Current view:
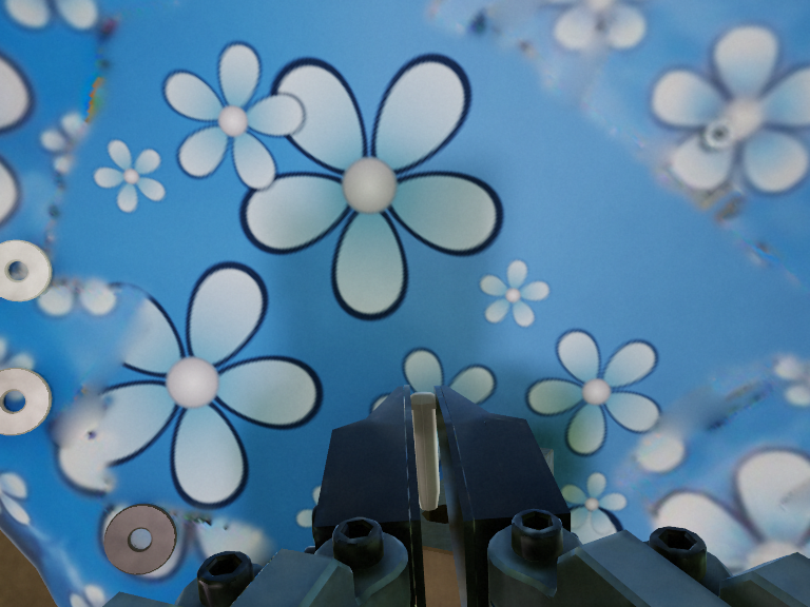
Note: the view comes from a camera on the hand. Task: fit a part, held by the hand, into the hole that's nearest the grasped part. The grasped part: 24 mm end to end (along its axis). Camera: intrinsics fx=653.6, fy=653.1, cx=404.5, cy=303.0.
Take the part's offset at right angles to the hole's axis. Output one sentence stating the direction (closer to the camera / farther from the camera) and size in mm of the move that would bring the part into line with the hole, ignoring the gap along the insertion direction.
Move it 3 mm farther from the camera.
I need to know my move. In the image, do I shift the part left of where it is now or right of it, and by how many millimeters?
Right of it, 3 mm
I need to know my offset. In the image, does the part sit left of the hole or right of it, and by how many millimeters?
Left of it, 3 mm
